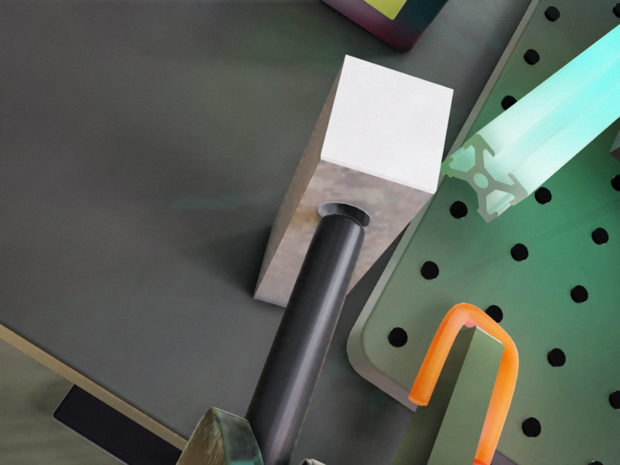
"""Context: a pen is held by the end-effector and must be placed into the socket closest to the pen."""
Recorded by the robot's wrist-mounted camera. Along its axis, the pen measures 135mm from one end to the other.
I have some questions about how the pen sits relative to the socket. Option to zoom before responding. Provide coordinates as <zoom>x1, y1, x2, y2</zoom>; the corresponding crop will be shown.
<zoom>240, 140, 450, 350</zoom>
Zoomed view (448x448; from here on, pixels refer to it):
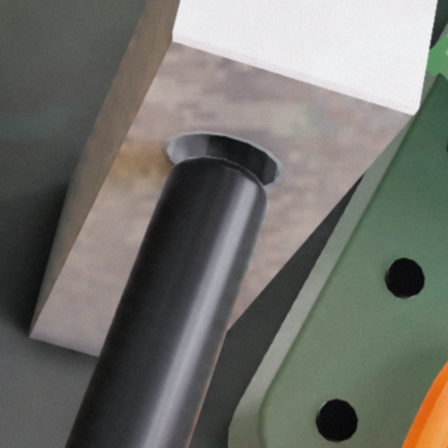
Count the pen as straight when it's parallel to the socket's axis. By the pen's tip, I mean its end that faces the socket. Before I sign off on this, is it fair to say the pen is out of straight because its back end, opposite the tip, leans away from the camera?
No
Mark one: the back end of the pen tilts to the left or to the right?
left
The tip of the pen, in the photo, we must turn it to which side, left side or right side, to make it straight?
left
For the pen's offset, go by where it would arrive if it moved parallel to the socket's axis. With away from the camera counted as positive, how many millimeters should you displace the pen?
-2.2 mm
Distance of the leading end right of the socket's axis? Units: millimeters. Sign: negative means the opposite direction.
0.3
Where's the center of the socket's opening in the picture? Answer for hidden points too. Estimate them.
(222, 161)
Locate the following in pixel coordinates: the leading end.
(222, 179)
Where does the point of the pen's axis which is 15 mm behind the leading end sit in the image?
(179, 300)
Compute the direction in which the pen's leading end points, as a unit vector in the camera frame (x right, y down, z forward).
[0.31, -0.81, 0.50]
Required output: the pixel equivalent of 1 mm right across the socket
9.7
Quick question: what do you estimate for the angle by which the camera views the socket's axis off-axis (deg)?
64
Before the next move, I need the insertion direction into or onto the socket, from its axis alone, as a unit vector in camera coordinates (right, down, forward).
[0.22, -0.88, 0.41]
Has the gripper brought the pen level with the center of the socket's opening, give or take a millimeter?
Yes
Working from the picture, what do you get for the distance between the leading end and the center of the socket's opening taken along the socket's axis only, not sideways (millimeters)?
0.9
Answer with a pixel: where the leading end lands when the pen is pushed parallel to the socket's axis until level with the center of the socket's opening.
(223, 171)
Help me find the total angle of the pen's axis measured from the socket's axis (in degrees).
8
